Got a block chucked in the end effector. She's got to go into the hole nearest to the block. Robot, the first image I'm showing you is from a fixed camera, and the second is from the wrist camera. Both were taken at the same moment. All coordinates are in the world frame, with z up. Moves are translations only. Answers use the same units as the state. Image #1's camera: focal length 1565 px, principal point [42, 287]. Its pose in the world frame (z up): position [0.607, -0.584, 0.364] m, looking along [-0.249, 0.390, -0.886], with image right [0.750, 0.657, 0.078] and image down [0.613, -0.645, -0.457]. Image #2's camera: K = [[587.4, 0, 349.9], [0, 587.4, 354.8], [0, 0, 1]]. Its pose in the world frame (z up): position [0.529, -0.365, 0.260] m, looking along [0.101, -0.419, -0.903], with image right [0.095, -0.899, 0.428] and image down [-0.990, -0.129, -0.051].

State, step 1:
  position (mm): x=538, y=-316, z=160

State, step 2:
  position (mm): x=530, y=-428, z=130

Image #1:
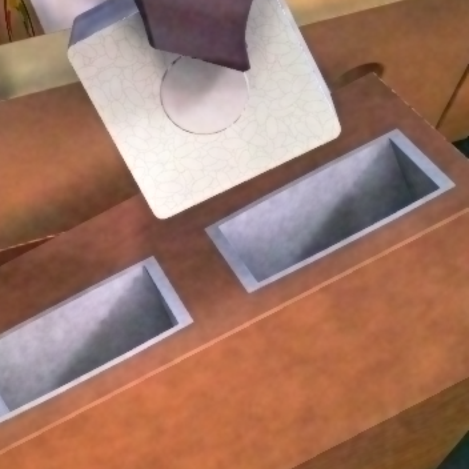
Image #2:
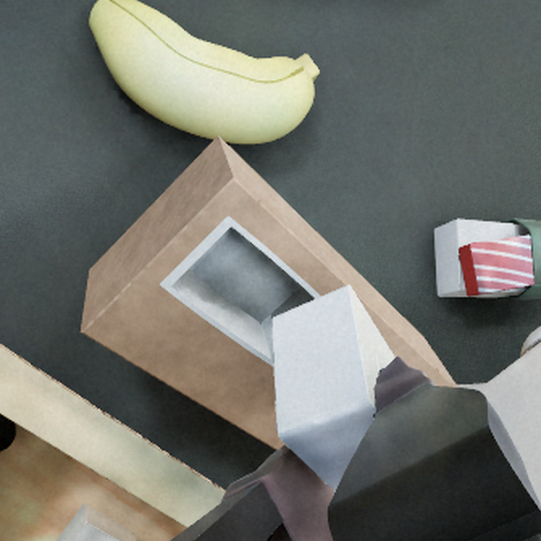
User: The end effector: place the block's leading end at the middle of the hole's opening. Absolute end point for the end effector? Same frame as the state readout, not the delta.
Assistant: x=543, y=-410, z=104

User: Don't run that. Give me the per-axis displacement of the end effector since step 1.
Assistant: x=-8, y=-112, z=-30
